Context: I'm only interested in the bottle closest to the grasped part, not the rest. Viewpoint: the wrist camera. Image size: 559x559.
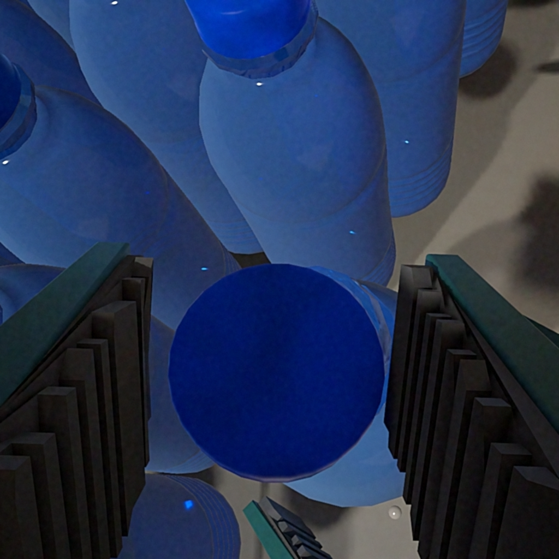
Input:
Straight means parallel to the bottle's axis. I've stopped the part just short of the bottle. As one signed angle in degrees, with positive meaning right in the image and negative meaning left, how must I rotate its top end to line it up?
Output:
-13°

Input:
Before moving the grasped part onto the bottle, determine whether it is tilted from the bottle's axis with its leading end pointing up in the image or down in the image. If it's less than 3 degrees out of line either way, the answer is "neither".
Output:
neither

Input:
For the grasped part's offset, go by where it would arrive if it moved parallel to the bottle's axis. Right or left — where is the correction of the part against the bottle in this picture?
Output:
Right

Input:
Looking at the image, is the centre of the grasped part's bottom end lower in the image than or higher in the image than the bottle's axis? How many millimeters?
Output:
10.0 mm lower

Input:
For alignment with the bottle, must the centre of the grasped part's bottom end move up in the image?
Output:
yes
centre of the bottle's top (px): x=307, y=332
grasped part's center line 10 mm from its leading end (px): x=276, y=367
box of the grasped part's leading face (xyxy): [178, 287, 373, 482]
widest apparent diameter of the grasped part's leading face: 197 px
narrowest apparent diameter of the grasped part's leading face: 195 px
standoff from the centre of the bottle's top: 11.3 mm
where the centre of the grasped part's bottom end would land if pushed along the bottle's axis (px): x=290, y=391
